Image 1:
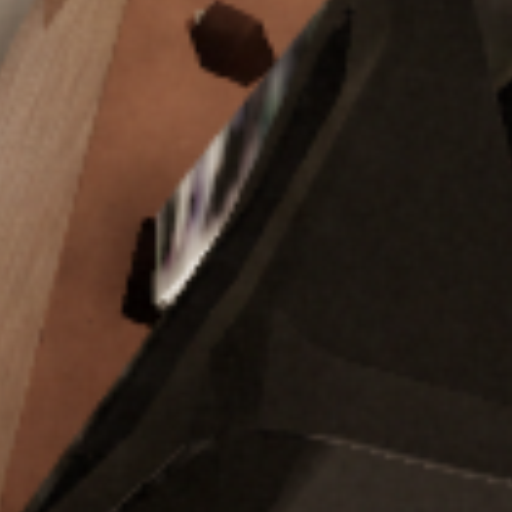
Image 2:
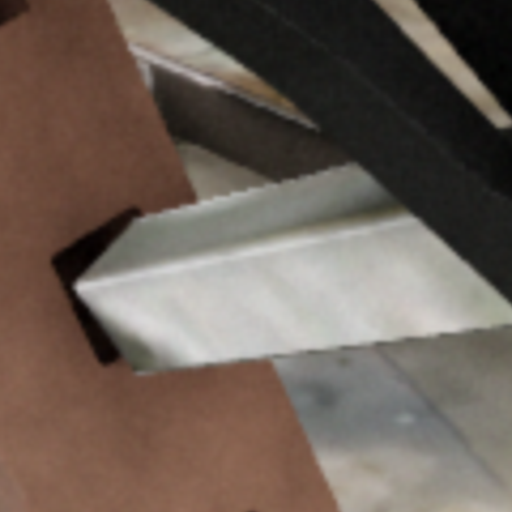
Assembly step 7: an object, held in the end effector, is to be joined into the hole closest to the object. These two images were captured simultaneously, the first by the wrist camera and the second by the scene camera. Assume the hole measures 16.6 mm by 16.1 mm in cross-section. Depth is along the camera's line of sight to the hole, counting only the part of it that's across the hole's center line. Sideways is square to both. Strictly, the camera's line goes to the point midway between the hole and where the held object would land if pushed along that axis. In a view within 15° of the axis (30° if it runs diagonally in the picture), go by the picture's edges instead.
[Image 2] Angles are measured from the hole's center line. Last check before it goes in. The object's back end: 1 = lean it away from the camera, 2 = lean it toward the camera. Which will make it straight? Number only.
2
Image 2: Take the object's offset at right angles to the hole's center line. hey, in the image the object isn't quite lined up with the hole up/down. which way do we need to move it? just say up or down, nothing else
up
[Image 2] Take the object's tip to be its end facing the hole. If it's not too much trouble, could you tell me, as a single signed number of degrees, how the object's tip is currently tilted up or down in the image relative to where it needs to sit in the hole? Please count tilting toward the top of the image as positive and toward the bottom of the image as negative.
-3.4°
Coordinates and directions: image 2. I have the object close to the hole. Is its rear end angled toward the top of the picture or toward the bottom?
Top
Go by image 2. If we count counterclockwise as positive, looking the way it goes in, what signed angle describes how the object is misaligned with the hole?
10.9°
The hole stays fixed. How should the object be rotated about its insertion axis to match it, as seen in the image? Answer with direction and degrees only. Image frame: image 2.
clockwise 10.9 degrees
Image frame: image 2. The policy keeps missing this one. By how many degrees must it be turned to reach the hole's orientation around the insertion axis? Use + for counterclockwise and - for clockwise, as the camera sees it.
-10.9°
